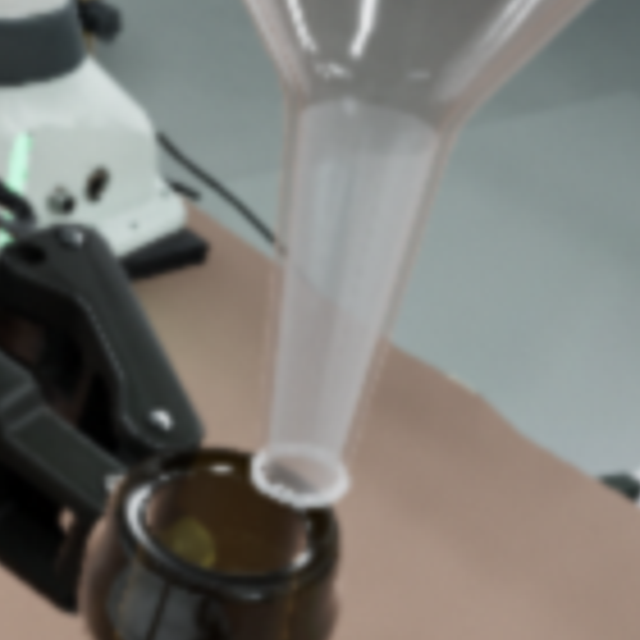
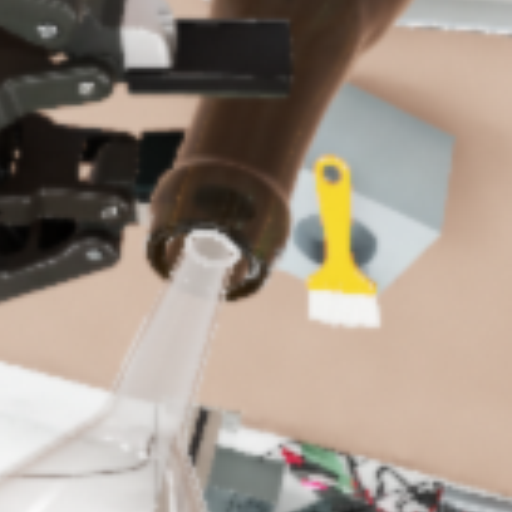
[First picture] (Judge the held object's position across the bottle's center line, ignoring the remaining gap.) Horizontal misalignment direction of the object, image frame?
right

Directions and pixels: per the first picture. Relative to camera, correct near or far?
Near

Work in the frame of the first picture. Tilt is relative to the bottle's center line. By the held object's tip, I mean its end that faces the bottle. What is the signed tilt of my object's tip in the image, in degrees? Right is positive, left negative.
4°

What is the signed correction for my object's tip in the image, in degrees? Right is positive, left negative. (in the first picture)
-4°

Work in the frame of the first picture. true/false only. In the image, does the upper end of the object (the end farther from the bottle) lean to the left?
true
